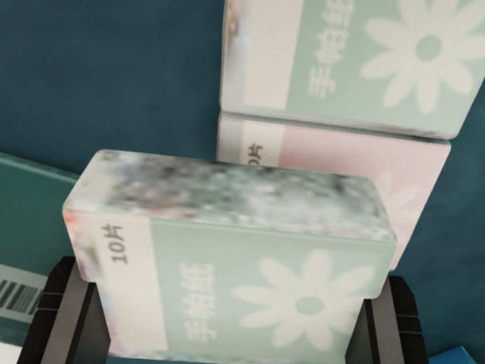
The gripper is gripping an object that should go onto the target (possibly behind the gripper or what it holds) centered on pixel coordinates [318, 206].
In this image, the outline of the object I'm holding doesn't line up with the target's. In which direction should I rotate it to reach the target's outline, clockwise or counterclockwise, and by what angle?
Clockwise, 4°.
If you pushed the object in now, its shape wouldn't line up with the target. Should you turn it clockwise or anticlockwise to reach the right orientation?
Turn it clockwise.
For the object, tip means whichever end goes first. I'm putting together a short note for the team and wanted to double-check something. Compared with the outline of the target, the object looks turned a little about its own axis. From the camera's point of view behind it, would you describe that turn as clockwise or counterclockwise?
Counterclockwise
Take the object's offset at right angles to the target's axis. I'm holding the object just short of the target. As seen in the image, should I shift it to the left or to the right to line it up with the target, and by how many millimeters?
To the right, 26.5 mm
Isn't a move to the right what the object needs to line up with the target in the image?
Yes
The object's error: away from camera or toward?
Toward the camera.
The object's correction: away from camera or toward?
Away from the camera.
